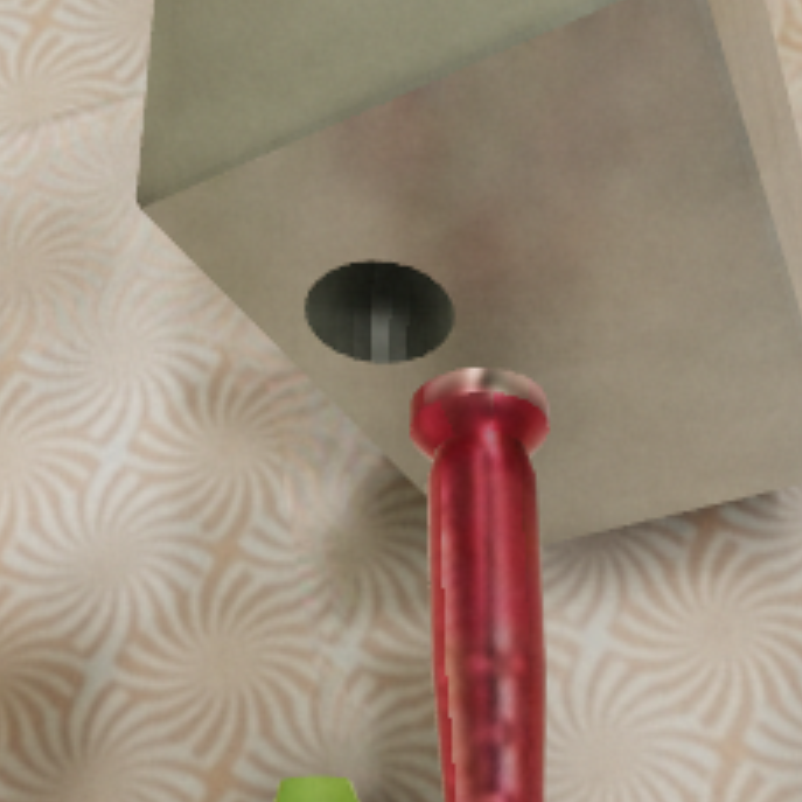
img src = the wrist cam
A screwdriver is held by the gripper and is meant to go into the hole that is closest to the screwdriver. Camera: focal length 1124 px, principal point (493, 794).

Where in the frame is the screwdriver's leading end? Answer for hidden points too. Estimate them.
(478, 399)
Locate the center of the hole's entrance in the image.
(379, 315)
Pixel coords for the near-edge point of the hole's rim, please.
(376, 260)
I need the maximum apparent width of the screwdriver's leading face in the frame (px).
139 px
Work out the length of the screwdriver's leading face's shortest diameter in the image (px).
79 px
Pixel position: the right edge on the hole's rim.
(454, 317)
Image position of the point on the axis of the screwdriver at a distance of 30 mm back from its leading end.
(489, 693)
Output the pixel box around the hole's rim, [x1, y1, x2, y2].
[304, 260, 454, 363]
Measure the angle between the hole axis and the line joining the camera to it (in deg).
51°
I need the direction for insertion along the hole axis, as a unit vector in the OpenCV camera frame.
[-0.01, -0.96, 0.28]
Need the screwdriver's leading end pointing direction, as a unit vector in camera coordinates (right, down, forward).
[-0.04, -0.97, 0.23]
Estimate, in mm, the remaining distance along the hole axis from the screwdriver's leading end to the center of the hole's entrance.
8 mm
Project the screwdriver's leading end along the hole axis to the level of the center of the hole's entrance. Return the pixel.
(477, 329)
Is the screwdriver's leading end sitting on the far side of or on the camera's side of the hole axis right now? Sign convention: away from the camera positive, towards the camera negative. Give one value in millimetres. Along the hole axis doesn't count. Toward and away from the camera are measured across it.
2
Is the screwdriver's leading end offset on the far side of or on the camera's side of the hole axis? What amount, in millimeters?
Far side, 2 mm
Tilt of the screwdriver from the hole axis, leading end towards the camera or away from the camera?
Towards
